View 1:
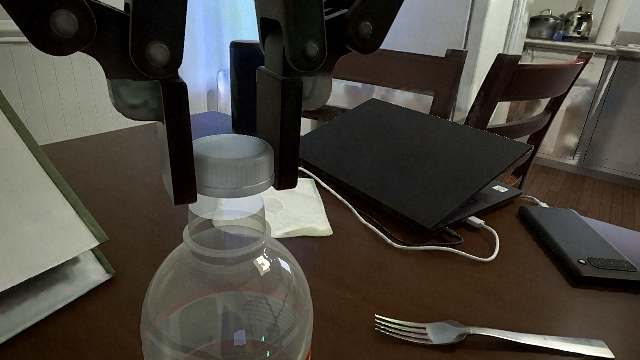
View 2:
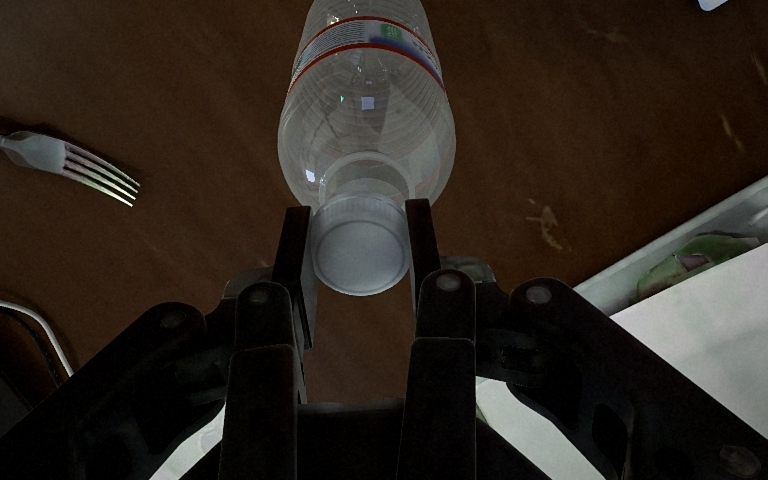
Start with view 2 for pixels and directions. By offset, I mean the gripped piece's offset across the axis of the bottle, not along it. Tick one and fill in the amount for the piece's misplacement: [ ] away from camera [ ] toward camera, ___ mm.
Away from camera, 2 mm
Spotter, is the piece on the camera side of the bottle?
No
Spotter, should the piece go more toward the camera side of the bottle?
Yes
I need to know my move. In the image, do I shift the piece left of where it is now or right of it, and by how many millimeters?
Right of it, 2 mm
